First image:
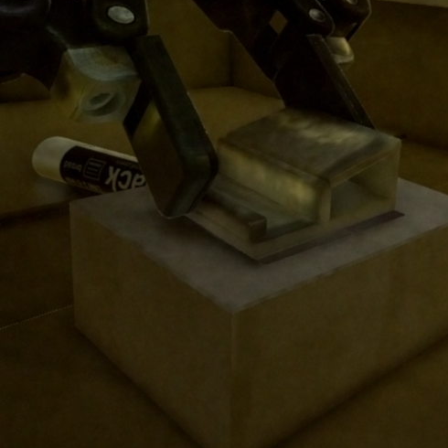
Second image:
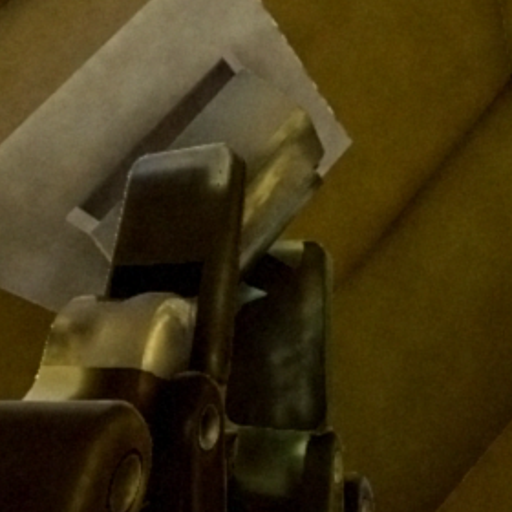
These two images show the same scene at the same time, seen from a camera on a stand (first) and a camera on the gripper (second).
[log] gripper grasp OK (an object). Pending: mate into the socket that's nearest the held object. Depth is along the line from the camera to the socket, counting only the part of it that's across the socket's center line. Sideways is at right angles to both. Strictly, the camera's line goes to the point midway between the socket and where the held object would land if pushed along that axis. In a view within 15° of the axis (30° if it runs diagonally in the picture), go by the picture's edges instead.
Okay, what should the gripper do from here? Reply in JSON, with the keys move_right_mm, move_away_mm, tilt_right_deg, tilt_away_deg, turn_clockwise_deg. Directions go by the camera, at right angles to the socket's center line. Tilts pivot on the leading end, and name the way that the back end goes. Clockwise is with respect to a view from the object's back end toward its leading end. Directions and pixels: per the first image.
{"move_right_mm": 2.1, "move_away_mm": 1.7, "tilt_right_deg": 0, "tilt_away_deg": 2, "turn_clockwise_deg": 0}

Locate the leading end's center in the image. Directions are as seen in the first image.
(278, 204)

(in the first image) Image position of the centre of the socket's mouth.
(286, 210)

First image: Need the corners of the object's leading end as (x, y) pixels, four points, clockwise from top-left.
(154, 197), (294, 164), (396, 210), (255, 262)

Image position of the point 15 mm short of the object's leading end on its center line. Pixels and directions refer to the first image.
(280, 148)

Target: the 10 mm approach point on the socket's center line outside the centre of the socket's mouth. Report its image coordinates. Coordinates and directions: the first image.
(288, 173)

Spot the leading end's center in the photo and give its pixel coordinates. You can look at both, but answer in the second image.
(215, 189)

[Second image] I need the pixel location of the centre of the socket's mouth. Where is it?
(202, 178)

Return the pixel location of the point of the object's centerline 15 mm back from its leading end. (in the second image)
(259, 230)

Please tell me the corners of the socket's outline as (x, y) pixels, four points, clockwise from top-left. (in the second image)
(230, 49), (306, 149), (179, 290), (63, 218)

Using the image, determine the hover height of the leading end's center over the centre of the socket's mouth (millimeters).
2.3 mm

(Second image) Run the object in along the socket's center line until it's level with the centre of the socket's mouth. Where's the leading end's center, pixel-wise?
(209, 183)

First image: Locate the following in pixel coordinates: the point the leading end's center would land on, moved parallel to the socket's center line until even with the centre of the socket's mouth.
(278, 212)

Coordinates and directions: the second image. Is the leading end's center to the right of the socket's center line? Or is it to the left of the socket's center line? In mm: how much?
Right, 0.2 mm

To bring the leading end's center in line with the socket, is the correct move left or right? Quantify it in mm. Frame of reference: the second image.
Left, 0.2 mm
